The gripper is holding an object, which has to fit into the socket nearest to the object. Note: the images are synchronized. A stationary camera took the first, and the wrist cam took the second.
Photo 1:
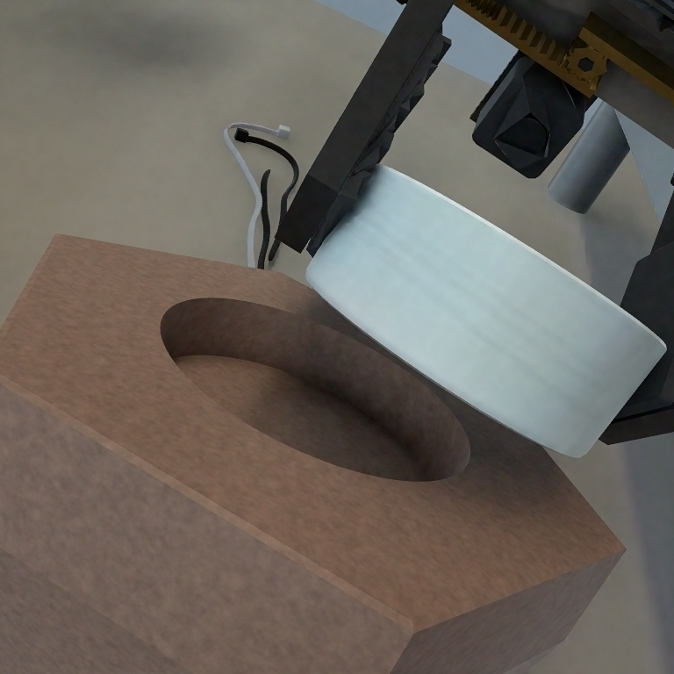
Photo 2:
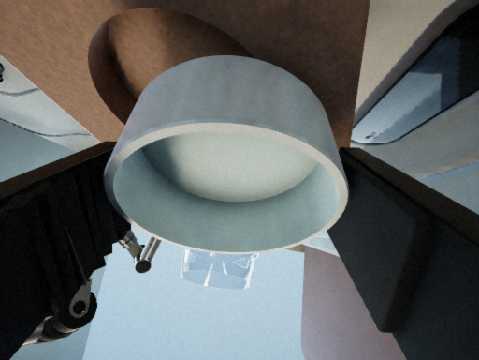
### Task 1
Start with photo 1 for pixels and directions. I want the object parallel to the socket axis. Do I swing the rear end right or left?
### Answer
left

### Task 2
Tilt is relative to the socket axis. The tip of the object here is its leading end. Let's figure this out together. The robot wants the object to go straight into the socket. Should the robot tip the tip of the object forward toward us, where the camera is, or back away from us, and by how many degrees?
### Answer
Back away from us, 9 degrees.
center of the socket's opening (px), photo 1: (320, 377)
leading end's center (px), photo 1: (438, 362)
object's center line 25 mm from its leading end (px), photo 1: (506, 262)
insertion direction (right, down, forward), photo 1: [-0.41, 0.86, 0.30]
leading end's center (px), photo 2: (231, 147)
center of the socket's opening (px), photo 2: (185, 107)
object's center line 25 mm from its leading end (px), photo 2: (226, 205)
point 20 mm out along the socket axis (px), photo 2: (169, 148)
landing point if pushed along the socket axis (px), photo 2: (238, 117)
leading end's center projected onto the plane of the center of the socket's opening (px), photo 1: (409, 419)
